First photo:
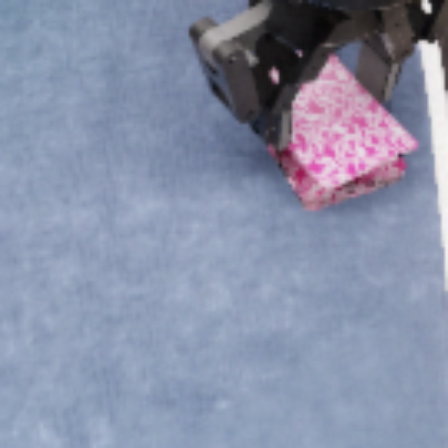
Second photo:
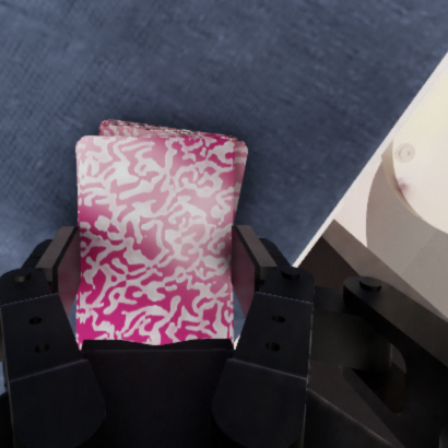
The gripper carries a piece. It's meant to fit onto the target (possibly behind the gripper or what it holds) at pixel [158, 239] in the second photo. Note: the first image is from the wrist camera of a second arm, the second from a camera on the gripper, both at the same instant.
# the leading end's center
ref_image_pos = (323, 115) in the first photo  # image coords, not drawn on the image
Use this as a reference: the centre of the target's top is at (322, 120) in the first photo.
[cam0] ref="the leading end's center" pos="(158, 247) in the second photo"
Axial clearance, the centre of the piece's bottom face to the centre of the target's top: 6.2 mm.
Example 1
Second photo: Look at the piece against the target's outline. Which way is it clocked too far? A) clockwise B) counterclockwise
B
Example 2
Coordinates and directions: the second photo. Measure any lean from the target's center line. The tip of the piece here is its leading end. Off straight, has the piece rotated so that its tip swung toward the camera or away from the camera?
Away from the camera
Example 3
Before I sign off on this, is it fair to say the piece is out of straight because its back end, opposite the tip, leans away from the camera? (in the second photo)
No
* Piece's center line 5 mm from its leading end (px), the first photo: (324, 109)
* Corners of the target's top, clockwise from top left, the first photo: (236, 77), (333, 49), (409, 169), (309, 199)
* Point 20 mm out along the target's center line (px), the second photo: (160, 264)
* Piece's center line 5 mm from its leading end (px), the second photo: (158, 252)
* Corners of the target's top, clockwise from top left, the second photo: (100, 122), (250, 144), (211, 343), (74, 326)
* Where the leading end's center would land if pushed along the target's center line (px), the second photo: (157, 240)
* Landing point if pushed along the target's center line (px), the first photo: (322, 121)
